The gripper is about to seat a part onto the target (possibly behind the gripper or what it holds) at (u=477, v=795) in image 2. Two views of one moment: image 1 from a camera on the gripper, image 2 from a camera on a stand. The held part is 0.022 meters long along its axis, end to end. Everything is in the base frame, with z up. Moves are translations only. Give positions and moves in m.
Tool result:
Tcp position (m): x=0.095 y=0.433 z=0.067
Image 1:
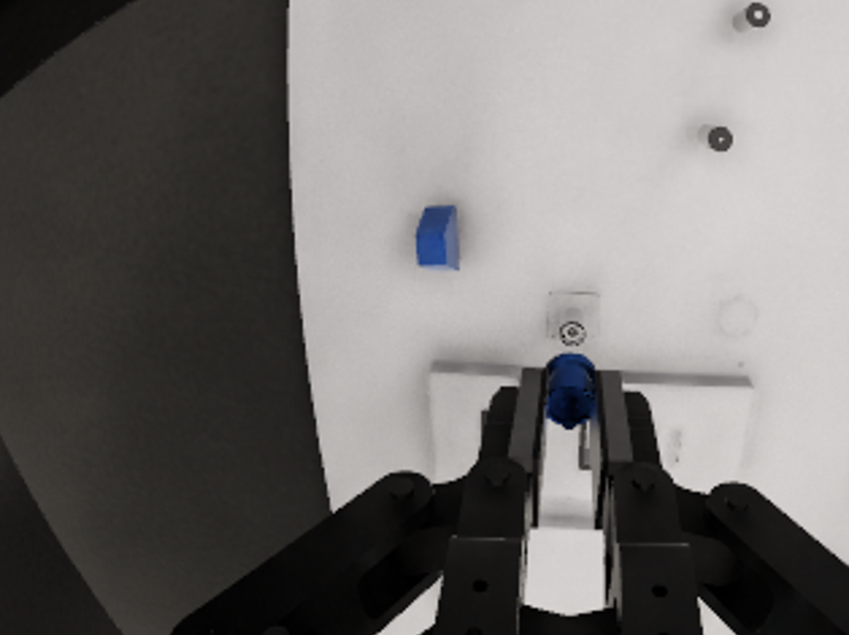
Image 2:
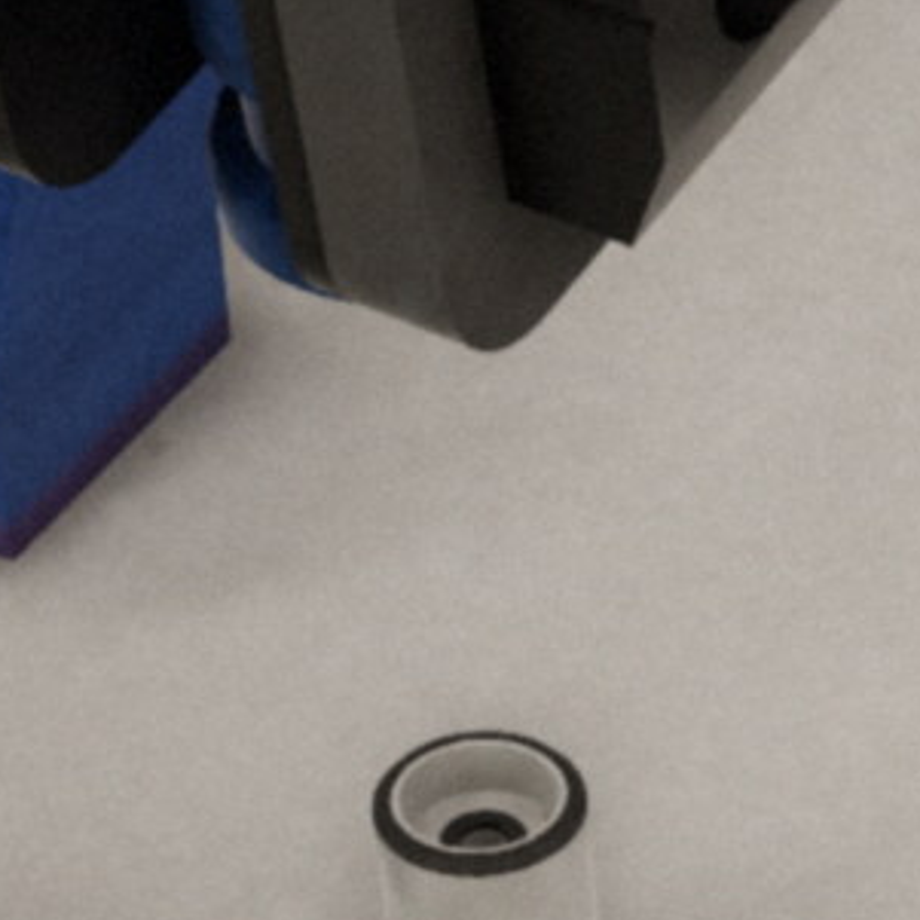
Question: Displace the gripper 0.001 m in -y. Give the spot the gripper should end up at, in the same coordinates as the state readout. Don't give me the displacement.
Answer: x=0.095 y=0.432 z=0.067
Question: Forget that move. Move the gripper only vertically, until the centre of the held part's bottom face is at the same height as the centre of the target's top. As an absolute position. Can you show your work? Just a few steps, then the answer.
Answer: Now at x=0.095 y=0.433 z=0.067
Move by x=0.000 y=0.000 z=-0.029
x: 0.095 + 0.000 = 0.095
y: 0.433 + 0.000 = 0.433
z: 0.067 - 0.029 = 0.038
Answer: x=0.095 y=0.433 z=0.038
